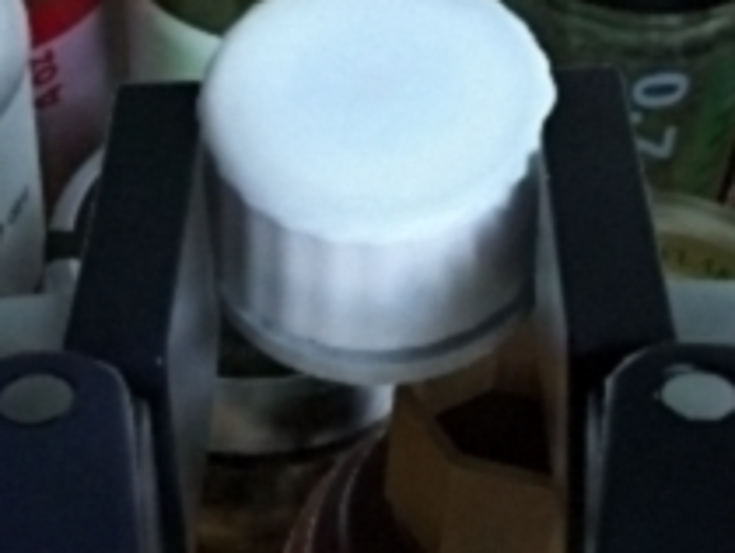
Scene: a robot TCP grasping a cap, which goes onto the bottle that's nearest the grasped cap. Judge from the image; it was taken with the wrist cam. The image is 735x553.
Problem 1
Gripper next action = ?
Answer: Swing the cap's top 3° to the right and 7° further from the camera, pivoting on its leading end. Shift the cap 14 mm to the right. Then guide it straight on.

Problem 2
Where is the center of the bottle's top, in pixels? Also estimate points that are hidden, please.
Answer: (530, 374)

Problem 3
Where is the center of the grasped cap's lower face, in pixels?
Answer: (378, 234)

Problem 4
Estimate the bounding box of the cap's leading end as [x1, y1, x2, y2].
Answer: [201, 96, 556, 387]

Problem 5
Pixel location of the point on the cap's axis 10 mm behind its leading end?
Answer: (376, 162)

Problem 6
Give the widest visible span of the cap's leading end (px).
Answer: 356

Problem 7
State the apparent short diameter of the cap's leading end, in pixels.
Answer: 290

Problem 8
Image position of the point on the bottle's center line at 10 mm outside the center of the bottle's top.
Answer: (542, 302)

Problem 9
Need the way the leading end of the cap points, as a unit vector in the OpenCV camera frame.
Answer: [0.04, 0.61, 0.79]

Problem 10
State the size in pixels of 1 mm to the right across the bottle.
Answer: 11.2

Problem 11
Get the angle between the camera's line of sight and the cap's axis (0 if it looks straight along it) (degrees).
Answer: 36

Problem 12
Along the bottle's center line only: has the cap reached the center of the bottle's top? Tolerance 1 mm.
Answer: no

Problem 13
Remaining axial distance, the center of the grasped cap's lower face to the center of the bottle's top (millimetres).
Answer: 16 mm

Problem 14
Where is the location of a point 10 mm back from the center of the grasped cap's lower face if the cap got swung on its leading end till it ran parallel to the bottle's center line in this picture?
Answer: (384, 152)

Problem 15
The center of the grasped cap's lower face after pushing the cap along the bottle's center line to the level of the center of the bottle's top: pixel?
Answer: (369, 356)
